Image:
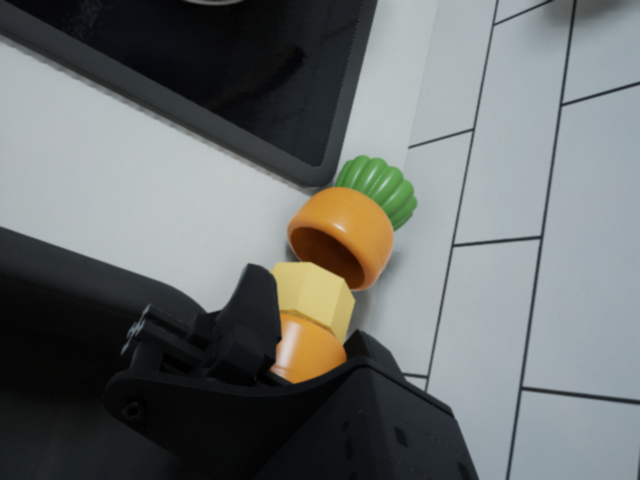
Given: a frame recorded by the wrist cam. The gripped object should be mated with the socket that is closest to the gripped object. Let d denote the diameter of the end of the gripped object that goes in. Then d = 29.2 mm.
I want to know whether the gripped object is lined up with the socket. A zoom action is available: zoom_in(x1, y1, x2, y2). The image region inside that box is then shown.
zoom_in(210, 220, 420, 430)
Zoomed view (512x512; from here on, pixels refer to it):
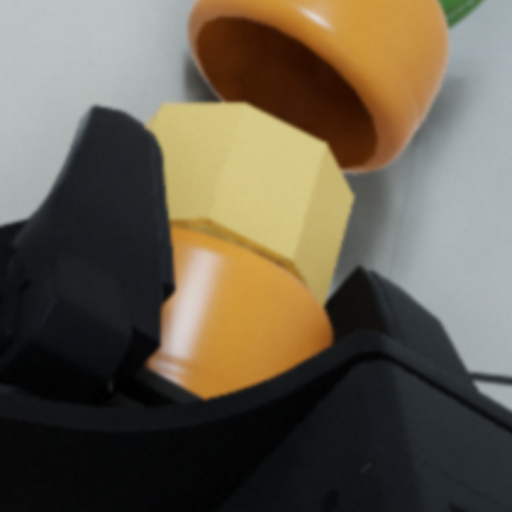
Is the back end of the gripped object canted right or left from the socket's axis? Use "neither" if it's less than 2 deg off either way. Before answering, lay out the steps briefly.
Leading end at [242, 168]
30 mm back along its center line: [177, 363]
If it were straight, that would be at [112, 341]
The difference has a component of 64.8 px right
At about 7.93 px/mm, that's 64.8 / 7.93 = 8.2 mm
Its back end leans asin(8.2 / 30) = 16° that way, so its leading end points left
Final answer: Right
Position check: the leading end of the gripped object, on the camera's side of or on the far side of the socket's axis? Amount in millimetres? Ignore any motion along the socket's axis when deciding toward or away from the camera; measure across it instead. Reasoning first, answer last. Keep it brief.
Leading end at [242, 168], socket at [284, 93]
Gap along the axis ≈ 14.0 mm
Pushed straight in, it lands at [296, 95]
Its miss has a component of 5.9 px towards the camera
Scale that way ≈ 3.2 px/mm
Offset = 5.9 / 3.2 = 1.8 mm
Final answer: Camera's side, 1.8 mm
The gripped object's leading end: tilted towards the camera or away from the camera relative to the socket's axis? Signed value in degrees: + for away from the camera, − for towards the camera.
9
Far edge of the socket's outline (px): [257, 130]
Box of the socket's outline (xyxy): [196, 16, 376, 166]
